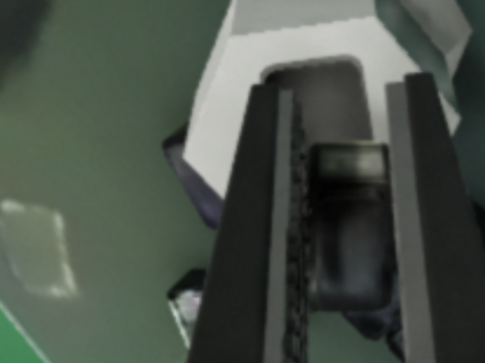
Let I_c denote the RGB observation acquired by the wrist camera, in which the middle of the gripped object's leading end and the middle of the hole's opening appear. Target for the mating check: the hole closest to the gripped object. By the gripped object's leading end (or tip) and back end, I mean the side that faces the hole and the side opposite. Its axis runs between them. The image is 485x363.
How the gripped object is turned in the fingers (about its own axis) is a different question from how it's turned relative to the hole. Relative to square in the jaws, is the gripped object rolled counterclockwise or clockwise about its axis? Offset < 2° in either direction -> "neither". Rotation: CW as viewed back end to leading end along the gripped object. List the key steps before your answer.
Across its leading end, its midline runs from (305, 206) to (391, 205)
Square in the fingers, that would run from (305, 209) to (391, 202)
So it's rolled about 5° clockwise
=> clockwise
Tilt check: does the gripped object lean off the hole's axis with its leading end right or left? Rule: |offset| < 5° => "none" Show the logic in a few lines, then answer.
Leading end at (348, 205)
10 mm back along its center line: (349, 244)
If it were straight, that would be at (350, 238)
The difference has a component of 0.9 px left
At about 6.21 px/mm, that's 0.9 / 6.21 = 0.1 mm
Its back end leans asin(0.1 / 10) = 1° that way, so its leading end points right
=> none
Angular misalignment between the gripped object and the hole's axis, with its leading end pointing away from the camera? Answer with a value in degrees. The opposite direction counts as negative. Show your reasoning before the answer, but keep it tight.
If it were straight, the gripped object would be seen about 31° from end-on
It's seen about 38° from end-on
Its back end leans 38 - 31 = 7° away from the camera, so its leading end points toward the camera
=> -7
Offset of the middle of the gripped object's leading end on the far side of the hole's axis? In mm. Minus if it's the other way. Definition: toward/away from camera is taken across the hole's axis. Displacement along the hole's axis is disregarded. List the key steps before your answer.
Leading end at (348, 205), hole at (322, 139)
Gap along the axis ≈ 16.8 mm
Pushed straight in, it lands at (345, 158)
Its miss has a component of 19.6 px away from the camera
Scale that way ≈ 4.86 px/mm
Offset = 19.6 / 4.86 = 4.0 mm
=> 4.0
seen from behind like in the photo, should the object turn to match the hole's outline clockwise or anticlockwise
anticlockwise
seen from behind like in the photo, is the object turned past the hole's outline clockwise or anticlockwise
clockwise
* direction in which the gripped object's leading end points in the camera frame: [-0.06, -0.52, 0.85]
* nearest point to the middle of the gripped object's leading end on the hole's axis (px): (323, 186)
